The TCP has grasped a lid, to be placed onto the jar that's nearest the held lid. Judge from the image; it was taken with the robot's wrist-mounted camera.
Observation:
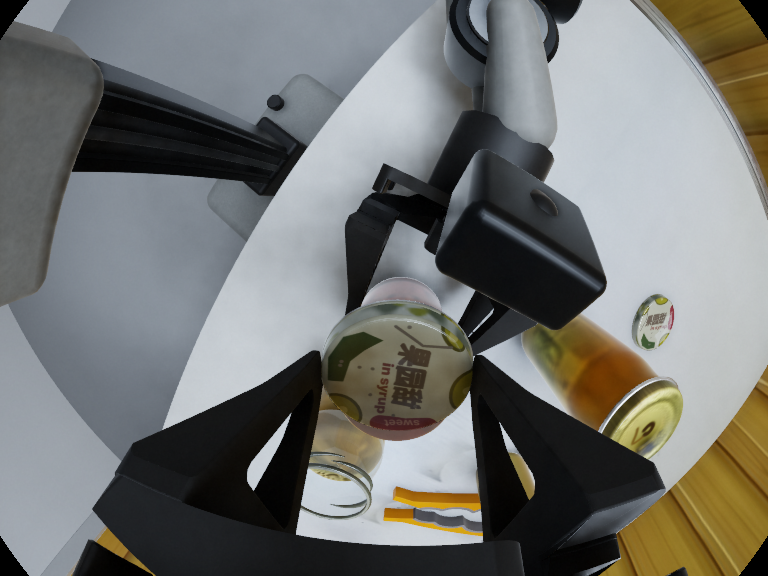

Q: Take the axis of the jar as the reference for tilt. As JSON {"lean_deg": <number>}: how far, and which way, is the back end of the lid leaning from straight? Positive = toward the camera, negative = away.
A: {"lean_deg": -9}
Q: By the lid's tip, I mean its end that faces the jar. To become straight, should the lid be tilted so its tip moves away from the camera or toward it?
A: It should be tilted so its tip moves away from the camera.
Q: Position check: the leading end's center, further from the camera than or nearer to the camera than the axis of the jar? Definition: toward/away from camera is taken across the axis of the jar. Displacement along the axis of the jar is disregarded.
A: nearer
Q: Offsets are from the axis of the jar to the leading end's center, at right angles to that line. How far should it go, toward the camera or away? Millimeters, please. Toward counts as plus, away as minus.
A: -23.2 mm
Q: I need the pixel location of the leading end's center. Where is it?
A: x=397, y=366
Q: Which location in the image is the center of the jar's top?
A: x=394, y=402
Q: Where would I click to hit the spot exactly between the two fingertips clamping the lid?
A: x=396, y=367
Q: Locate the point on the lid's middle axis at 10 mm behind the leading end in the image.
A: x=396, y=383
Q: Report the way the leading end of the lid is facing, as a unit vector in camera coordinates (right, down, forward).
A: [0.06, -0.40, 0.91]
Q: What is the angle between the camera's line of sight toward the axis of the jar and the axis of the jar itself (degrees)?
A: 36°
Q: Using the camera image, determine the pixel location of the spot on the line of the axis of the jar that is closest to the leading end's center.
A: x=394, y=413
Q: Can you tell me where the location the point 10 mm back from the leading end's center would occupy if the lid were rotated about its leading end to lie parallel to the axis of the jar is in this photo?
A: x=396, y=379
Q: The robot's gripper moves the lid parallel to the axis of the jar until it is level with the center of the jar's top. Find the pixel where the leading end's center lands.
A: x=397, y=356
